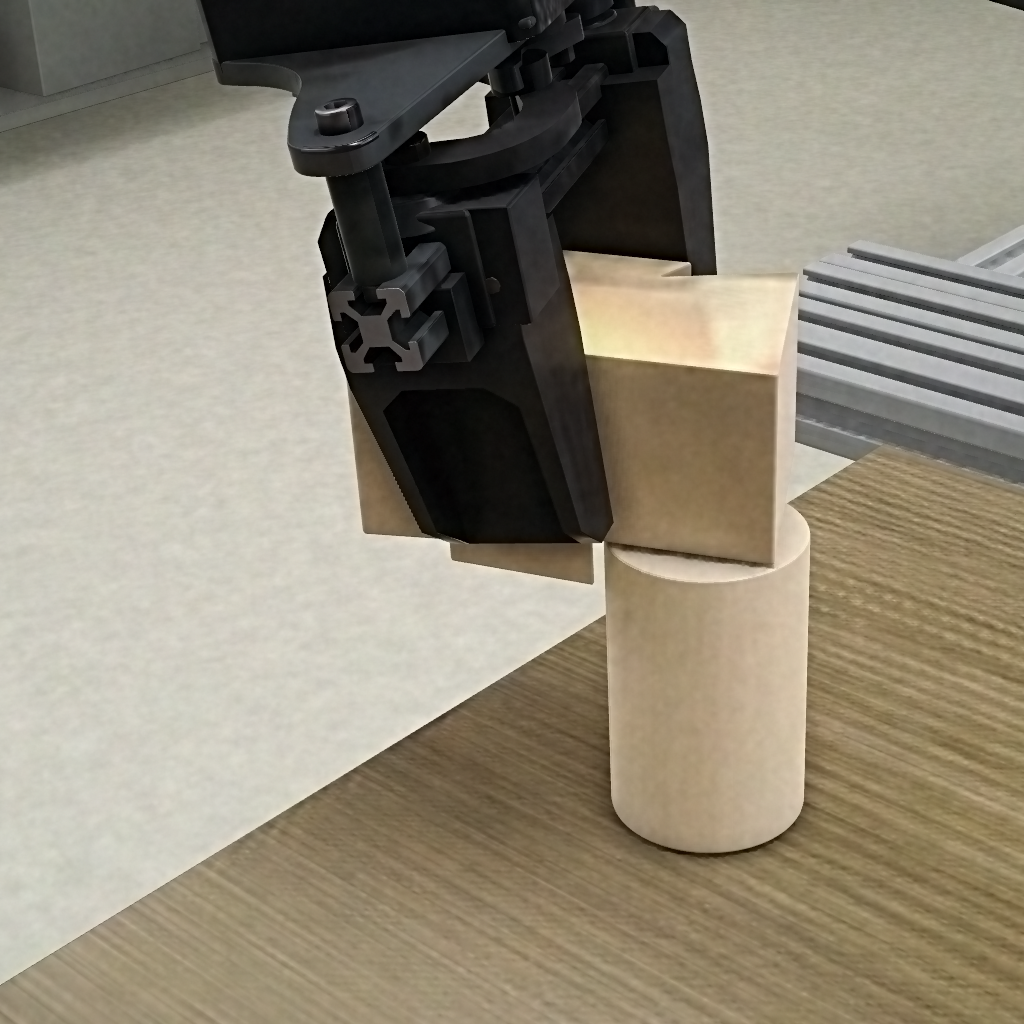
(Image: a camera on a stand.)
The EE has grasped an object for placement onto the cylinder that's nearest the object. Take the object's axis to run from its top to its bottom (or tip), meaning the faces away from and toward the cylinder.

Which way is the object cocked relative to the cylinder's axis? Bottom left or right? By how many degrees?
0°

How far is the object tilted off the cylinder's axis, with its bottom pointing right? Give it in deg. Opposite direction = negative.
0

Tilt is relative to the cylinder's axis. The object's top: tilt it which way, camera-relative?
Away from the camera.

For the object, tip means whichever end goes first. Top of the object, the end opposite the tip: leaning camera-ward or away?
Camera-ward

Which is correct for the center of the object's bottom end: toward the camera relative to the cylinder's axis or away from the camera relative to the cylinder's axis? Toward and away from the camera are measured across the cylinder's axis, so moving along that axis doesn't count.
Away

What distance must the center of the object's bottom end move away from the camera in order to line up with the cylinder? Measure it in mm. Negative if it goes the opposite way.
-7.7

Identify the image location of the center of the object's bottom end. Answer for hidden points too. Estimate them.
(574, 497)

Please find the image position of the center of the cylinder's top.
(706, 530)

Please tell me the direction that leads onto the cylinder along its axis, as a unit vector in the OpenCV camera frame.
[0.05, 0.89, 0.46]

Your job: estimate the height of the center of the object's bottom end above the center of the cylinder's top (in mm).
1.8

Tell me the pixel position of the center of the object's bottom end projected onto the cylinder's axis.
(706, 519)

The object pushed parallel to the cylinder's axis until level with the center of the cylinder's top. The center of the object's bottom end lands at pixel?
(574, 508)
